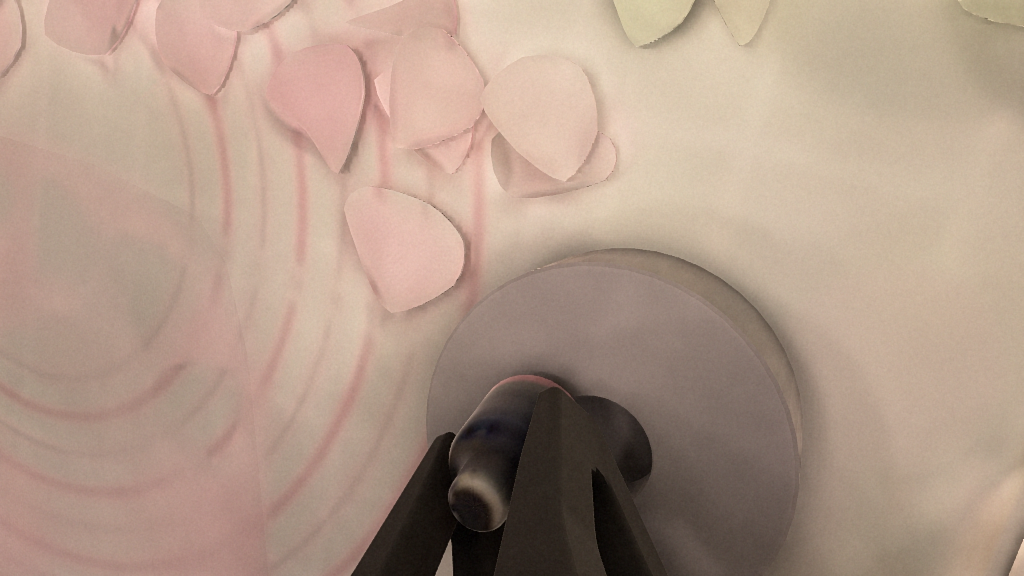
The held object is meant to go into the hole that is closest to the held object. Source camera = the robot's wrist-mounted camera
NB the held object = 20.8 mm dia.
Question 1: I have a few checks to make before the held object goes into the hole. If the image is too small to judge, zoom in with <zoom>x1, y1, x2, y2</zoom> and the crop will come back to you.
<zoom>380, 256, 700, 576</zoom>
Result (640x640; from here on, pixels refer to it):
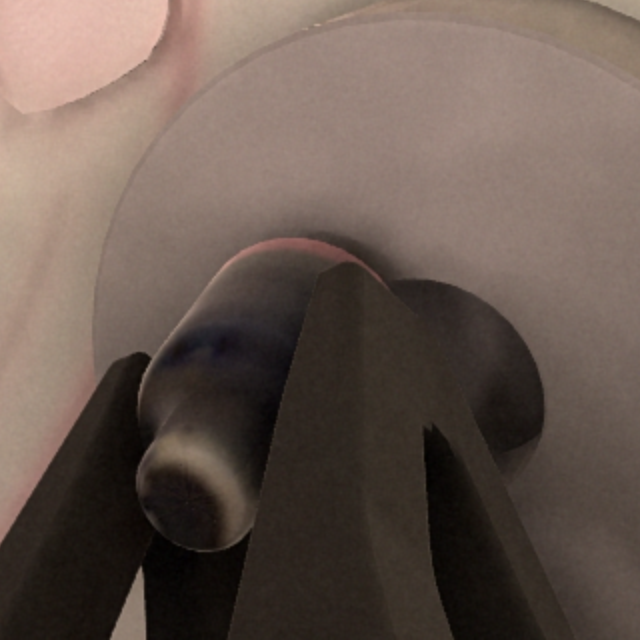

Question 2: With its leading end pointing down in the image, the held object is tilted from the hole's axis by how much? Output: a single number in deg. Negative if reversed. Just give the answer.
-3

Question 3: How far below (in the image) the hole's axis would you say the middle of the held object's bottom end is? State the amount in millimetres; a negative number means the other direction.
-5.2

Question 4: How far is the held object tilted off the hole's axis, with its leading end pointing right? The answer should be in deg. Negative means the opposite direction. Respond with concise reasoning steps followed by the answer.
Leading end at (304, 339)
30 mm back along its center line: (195, 492)
If it were straight, that would be at (163, 467)
The difference has a component of 31.7 px right
At about 12.01 px/mm, that's 31.7 / 12.01 = 2.6 mm
Its rear end leans asin(2.6 / 30) = 5° that way, so its leading end points left
=> -5

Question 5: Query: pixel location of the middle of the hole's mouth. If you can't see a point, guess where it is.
(426, 393)

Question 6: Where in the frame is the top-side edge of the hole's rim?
(428, 279)

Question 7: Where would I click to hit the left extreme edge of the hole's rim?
(314, 376)

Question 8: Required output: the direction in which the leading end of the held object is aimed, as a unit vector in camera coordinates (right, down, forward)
[0.30, -0.21, 0.93]

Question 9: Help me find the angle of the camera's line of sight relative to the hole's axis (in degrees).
27

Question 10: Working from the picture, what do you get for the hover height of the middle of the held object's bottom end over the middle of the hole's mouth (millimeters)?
3.9

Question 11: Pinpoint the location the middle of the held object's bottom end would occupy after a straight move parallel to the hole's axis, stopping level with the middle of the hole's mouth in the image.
(319, 326)
